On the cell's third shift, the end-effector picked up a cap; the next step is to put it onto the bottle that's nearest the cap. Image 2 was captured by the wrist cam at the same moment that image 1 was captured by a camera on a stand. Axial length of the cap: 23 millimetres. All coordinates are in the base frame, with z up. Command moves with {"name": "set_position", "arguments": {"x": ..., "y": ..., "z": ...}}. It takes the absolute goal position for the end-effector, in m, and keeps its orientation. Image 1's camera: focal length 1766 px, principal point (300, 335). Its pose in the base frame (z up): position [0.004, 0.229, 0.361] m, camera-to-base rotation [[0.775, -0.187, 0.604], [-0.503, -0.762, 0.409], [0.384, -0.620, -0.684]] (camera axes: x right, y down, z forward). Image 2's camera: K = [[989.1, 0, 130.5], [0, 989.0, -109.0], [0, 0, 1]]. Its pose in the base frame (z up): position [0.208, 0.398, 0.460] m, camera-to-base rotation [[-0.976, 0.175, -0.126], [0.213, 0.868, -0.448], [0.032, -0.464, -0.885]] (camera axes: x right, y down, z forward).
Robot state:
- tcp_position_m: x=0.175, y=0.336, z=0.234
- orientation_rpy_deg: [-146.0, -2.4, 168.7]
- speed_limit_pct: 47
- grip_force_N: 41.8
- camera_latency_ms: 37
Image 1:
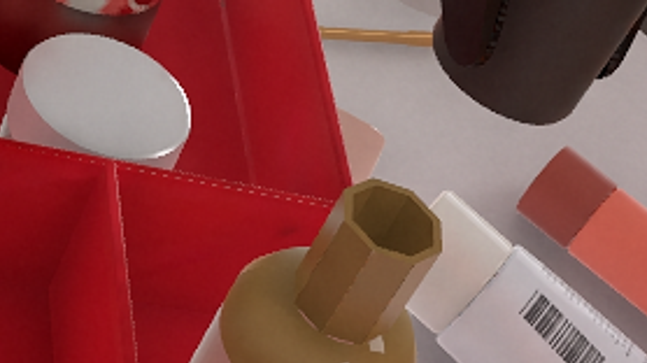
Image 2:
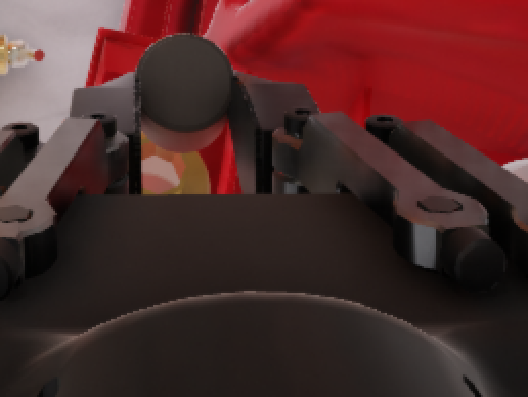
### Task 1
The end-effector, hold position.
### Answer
{"name": "set_position", "arguments": {"x": 0.175, "y": 0.336, "z": 0.234}}
